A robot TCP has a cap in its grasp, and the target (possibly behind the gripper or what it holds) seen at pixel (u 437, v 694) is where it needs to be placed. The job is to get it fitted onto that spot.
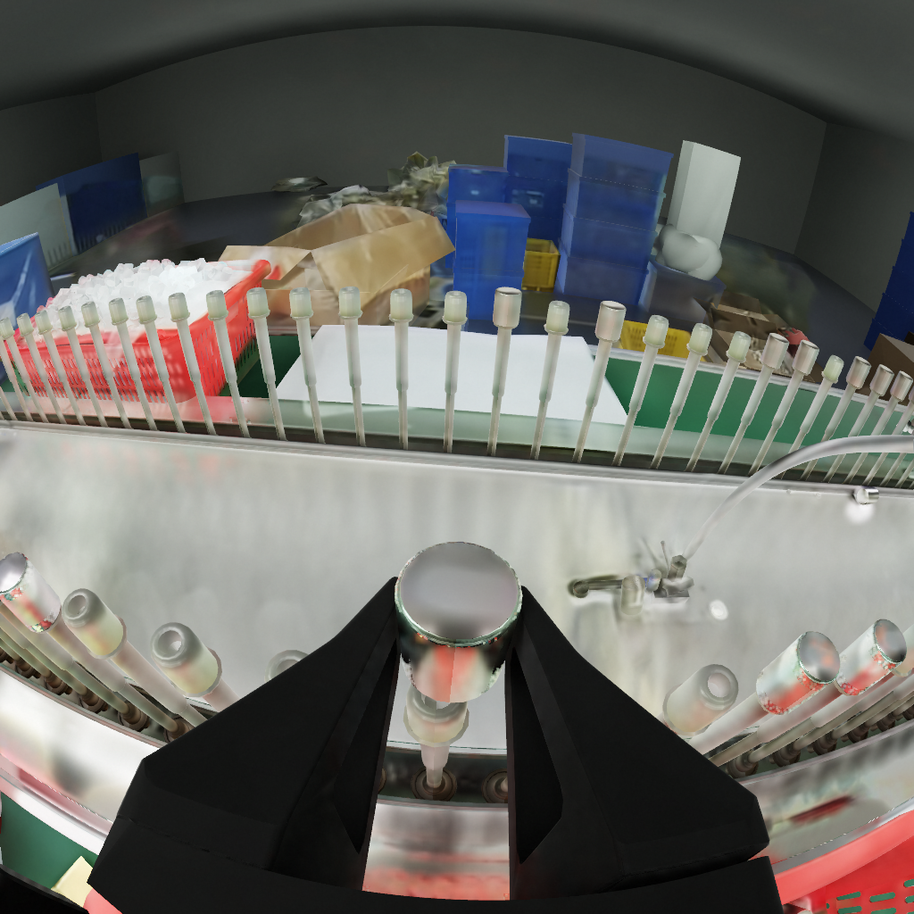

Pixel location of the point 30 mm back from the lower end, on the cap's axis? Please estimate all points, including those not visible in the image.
(458, 593)

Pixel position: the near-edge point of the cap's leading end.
(449, 702)

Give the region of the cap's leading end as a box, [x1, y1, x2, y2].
[402, 614, 503, 702]

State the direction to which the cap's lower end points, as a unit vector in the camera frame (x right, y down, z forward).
[-0.05, 0.76, 0.64]

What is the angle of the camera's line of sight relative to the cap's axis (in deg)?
25°

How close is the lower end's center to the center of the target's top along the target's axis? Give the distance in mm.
36.5 mm

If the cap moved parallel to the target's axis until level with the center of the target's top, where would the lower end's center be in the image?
(447, 699)

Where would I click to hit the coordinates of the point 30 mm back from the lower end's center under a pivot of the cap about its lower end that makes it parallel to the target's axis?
(459, 597)

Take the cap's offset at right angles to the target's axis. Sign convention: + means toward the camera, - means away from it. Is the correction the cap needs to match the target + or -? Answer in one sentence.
The correction is -.

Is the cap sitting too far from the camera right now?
No

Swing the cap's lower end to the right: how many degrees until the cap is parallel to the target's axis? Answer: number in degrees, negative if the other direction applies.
0

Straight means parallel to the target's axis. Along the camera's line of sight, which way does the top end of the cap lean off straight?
Away from the camera

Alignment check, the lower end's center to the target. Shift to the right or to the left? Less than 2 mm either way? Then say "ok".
left

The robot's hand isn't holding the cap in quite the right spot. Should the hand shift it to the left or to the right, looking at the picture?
It should shift it to the left.
